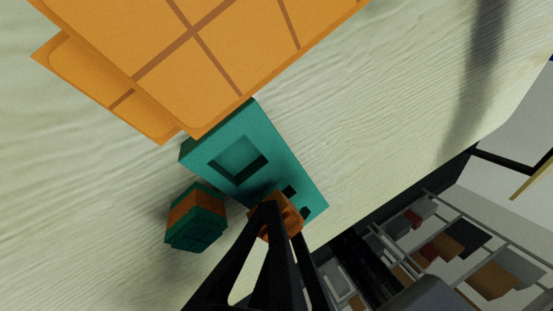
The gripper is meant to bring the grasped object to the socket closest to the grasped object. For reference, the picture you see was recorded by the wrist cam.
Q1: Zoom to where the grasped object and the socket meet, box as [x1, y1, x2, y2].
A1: [210, 150, 320, 260]
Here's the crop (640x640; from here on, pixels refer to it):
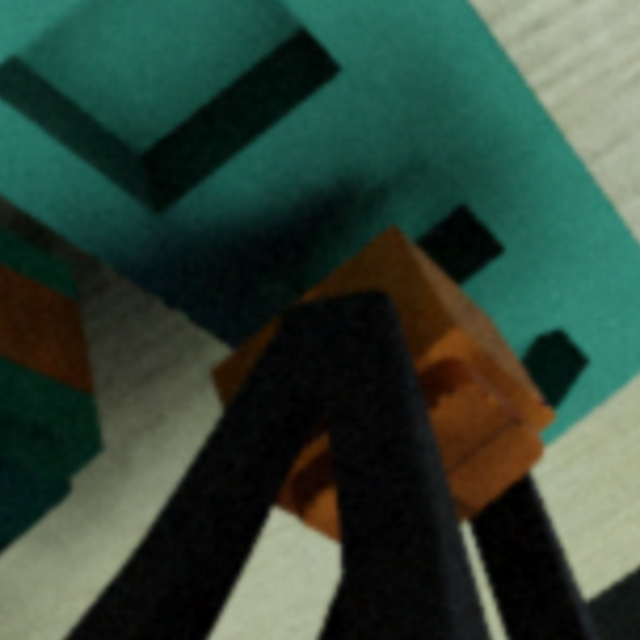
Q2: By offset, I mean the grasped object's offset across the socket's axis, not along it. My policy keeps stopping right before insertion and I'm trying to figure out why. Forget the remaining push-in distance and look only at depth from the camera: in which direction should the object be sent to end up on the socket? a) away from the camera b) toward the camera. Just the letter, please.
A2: a
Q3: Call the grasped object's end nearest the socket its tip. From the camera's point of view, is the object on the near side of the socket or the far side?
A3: The near side.
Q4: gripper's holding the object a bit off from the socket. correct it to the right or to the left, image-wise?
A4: to the right
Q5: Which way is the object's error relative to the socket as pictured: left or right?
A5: Left
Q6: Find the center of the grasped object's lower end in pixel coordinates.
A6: (360, 343)
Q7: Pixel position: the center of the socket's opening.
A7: (386, 266)
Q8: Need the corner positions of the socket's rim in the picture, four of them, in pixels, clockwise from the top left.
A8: (248, 284), (417, 151), (506, 250), (358, 366)
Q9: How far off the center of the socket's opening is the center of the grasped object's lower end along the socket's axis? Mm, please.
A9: 16 mm
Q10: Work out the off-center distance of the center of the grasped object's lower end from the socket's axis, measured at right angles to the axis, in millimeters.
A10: 11 mm
